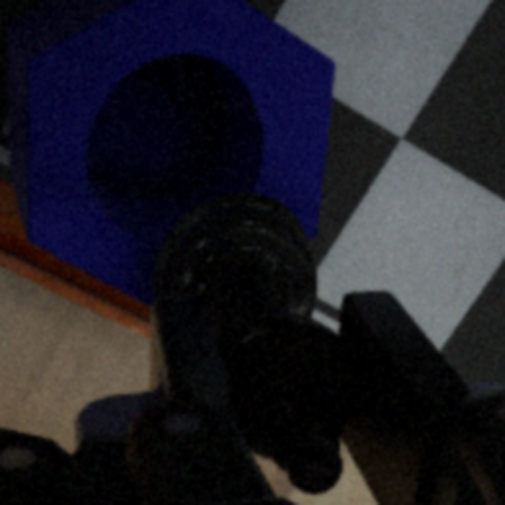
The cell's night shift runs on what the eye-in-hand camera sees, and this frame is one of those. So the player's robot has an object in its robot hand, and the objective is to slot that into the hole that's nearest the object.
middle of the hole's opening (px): (180, 154)
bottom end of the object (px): (236, 274)
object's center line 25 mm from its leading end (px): (259, 332)
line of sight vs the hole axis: 18°
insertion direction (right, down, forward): [-0.14, -0.44, 0.88]
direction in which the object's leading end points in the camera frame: [-0.05, -0.48, 0.88]
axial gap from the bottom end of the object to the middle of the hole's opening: 5 mm
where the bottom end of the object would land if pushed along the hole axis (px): (229, 265)
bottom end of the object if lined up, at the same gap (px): (186, 161)
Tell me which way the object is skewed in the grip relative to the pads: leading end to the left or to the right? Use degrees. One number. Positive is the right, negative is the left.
1
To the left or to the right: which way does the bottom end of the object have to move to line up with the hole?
left
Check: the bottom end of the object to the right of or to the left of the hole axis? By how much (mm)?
10 mm right
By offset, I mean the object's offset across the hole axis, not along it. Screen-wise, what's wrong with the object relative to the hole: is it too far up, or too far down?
It's too far down on the screen.
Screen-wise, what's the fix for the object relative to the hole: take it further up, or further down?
Take it further up on the screen.
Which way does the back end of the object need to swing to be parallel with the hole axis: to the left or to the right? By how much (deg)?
5° right
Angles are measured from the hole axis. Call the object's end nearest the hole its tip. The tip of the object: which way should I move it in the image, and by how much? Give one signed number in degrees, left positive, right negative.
5°
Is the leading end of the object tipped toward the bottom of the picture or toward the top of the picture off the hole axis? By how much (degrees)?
2° up
